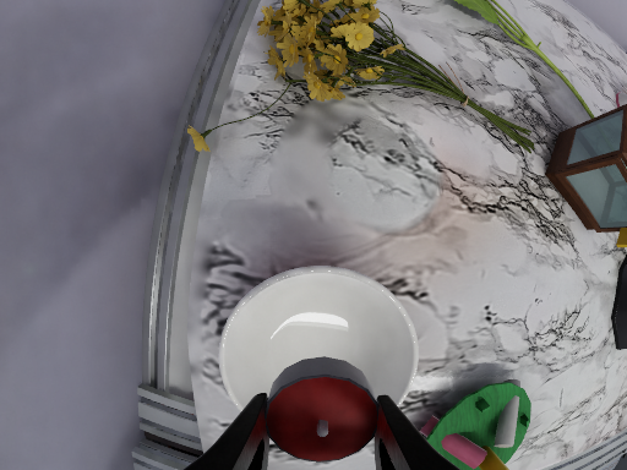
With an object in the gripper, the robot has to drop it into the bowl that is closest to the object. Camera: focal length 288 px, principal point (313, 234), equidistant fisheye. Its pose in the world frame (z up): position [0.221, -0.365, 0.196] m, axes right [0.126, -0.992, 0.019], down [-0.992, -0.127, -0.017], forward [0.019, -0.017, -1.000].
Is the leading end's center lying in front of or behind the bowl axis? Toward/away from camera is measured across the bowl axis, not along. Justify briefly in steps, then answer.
Leading end at (321, 401), bowl at (320, 368)
Gap along the axis ≈ 58.3 mm
Pushed straight in, it lands at (316, 347)
Its miss has a component of 21.7 px toward the viewer
Scale that way ≈ 1.58 px/mm
Offset = 21.7 / 1.58 = 13.7 mm
Answer: In front
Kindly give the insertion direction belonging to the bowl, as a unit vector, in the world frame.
[0.00, 0.00, -1.00]
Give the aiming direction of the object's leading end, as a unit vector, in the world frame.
[0.01, -0.02, -1.00]
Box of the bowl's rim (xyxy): [223, 273, 414, 441]
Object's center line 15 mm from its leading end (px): (322, 425)
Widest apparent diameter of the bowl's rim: 191 px
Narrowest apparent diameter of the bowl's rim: 169 px
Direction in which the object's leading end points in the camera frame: [0.00, 0.01, 1.00]
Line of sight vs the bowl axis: 26°
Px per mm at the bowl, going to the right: 1.8
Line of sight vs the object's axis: 33°
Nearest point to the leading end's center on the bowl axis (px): (326, 429)
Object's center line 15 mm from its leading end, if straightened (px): (323, 425)
